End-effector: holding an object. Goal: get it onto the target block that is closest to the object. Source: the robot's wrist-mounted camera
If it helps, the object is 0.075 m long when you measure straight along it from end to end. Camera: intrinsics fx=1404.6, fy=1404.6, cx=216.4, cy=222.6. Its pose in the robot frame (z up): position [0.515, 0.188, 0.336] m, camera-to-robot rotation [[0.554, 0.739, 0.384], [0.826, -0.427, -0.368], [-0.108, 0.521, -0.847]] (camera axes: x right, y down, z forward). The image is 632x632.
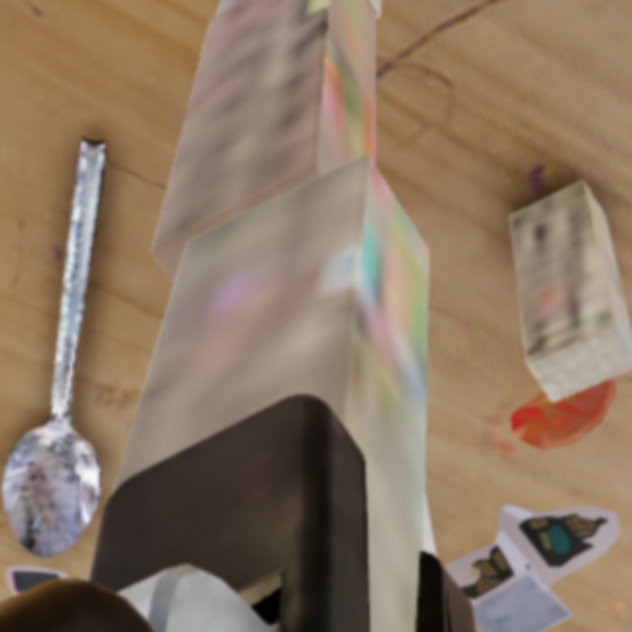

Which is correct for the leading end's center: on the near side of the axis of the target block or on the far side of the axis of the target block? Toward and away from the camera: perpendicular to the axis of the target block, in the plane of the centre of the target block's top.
near side
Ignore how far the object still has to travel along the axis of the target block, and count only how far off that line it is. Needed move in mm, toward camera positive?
-8.8 mm
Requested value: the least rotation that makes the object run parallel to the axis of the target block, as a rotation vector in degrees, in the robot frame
[-1, 1, 0]
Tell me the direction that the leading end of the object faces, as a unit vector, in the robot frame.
[0.02, 0.01, -1.00]
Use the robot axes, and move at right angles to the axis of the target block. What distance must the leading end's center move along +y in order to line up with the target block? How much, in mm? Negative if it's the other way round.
-9.7
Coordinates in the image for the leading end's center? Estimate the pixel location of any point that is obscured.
(306, 245)
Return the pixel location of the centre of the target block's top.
(261, 255)
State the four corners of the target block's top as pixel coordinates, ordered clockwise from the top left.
(146, 253), (313, 166), (377, 257), (212, 337)
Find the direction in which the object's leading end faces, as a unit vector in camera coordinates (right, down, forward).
[0.13, -0.52, 0.85]
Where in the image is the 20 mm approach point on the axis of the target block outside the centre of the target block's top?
(247, 349)
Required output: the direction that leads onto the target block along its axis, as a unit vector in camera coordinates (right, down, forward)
[0.11, -0.52, 0.85]
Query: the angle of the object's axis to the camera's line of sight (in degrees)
32
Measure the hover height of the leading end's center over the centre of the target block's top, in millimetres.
10.0
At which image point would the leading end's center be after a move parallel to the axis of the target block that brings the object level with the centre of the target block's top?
(311, 201)
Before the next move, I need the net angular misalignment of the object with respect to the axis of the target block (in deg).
1
